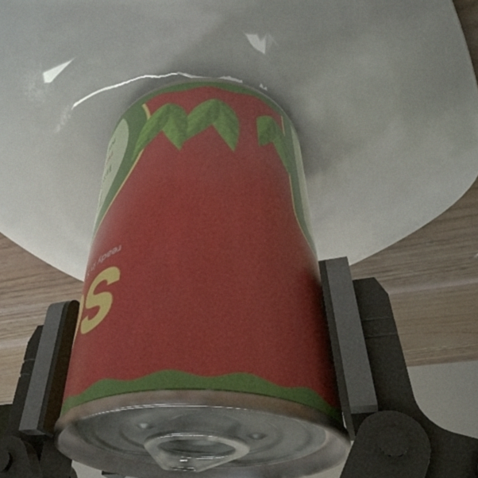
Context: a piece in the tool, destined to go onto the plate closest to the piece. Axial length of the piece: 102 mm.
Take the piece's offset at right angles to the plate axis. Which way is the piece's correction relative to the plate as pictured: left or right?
Left

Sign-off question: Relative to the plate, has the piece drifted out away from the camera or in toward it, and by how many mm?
In toward the camera, 24.1 mm

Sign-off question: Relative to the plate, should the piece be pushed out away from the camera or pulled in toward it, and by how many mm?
Out away from the camera, 24.1 mm

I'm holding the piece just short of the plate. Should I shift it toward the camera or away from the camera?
I should shift it away from the camera.
